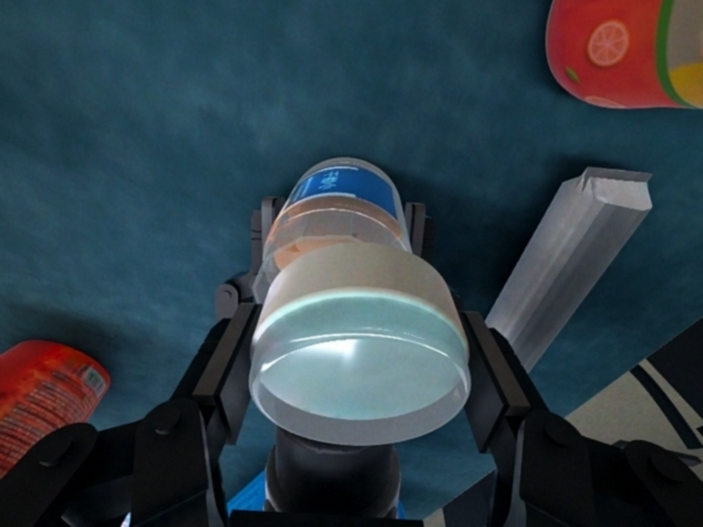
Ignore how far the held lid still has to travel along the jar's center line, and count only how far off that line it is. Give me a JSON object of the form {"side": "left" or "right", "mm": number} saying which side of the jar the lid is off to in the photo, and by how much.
{"side": "right", "mm": 9.7}
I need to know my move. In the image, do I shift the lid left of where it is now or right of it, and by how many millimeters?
Left of it, 9.7 mm
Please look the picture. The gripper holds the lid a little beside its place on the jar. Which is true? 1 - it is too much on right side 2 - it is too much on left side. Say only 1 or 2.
1
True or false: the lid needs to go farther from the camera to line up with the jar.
False
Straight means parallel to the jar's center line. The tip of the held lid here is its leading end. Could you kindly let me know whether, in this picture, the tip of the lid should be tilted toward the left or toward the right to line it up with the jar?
The tip should be tilted toward the right.
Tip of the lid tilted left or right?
Left
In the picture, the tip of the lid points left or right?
left
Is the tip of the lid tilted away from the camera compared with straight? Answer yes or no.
no
